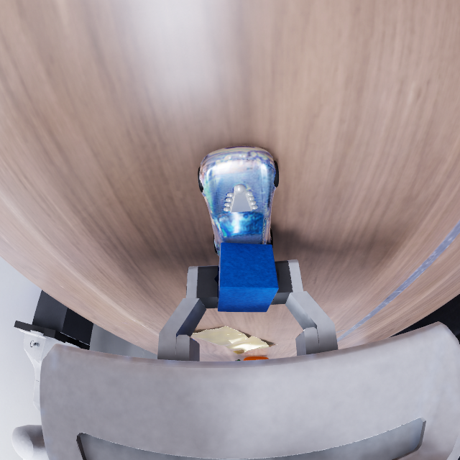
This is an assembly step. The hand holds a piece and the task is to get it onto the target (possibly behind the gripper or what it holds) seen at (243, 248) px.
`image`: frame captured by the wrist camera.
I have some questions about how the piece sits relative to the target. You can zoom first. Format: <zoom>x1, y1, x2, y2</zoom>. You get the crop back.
<zoom>190, 220, 300, 330</zoom>
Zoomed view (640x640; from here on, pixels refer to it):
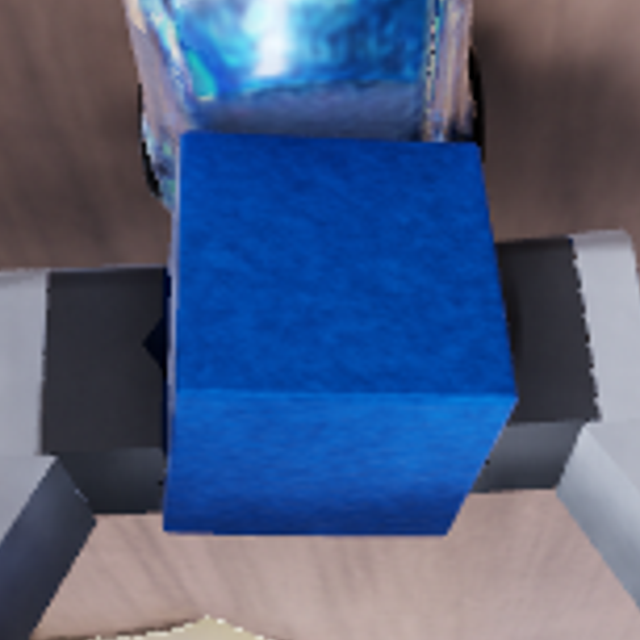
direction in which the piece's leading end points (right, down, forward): [-0.01, -0.72, 0.69]
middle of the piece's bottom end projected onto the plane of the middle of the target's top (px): (312, 205)
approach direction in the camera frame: [-0.02, -0.79, 0.62]
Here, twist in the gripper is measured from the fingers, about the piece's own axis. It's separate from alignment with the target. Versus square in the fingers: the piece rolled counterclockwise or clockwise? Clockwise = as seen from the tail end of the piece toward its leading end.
clockwise
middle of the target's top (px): (311, 163)
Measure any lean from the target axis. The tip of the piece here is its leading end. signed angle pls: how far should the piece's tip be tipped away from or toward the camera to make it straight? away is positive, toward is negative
-5°
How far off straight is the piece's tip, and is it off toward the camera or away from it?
5°, away from the camera
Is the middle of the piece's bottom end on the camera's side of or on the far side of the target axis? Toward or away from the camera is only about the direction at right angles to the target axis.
far side
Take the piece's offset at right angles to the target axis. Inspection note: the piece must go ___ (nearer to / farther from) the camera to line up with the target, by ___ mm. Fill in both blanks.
Nearer to, 6.8 mm
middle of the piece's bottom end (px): (313, 224)
